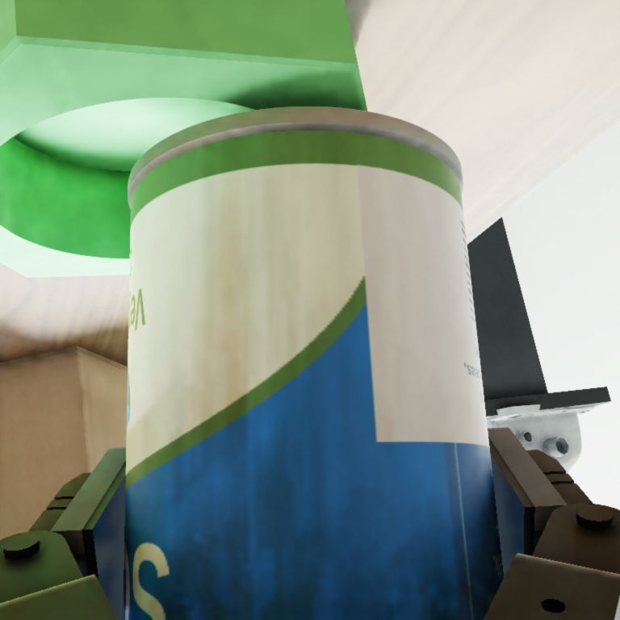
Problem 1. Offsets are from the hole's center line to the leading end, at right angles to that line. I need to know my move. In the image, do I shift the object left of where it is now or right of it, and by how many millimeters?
Left of it, 27.5 mm
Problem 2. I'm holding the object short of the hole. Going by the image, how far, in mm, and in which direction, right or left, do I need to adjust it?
27.5 mm, left
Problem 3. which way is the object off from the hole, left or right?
right
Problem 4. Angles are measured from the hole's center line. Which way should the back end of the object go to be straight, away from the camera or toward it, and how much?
Toward the camera, 2 degrees.
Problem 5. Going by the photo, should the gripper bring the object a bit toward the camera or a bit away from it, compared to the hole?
A bit away from the camera, 2.0 mm.
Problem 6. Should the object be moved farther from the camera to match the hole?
Yes
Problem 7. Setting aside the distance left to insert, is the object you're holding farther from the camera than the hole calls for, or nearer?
Nearer
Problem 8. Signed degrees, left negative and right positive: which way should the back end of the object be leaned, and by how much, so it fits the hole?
+6°
